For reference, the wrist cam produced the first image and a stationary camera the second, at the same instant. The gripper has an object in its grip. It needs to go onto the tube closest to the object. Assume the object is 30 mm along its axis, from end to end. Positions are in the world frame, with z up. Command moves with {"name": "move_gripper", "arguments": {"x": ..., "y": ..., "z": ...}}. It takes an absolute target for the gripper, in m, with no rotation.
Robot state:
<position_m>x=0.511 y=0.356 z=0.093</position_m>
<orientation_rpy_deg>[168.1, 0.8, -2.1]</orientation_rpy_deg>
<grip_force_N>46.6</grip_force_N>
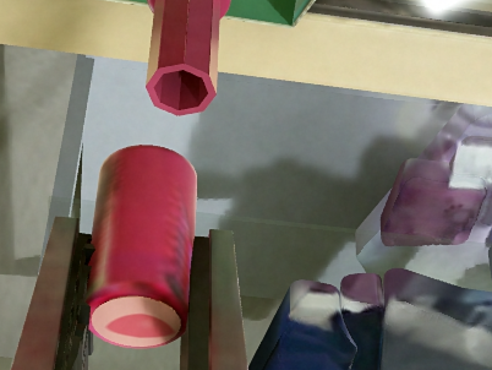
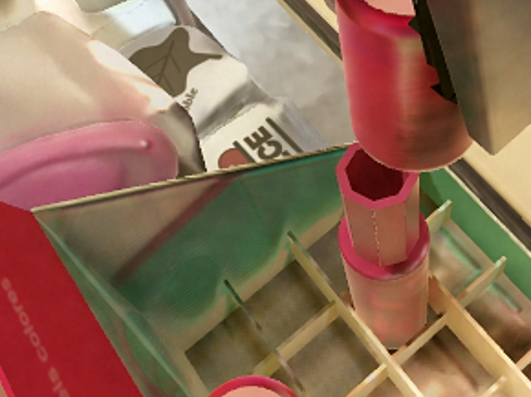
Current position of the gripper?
x=0.511 y=0.356 z=0.093

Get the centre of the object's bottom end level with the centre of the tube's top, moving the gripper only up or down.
{"name": "move_gripper", "arguments": {"x": 0.511, "y": 0.356, "z": 0.075}}
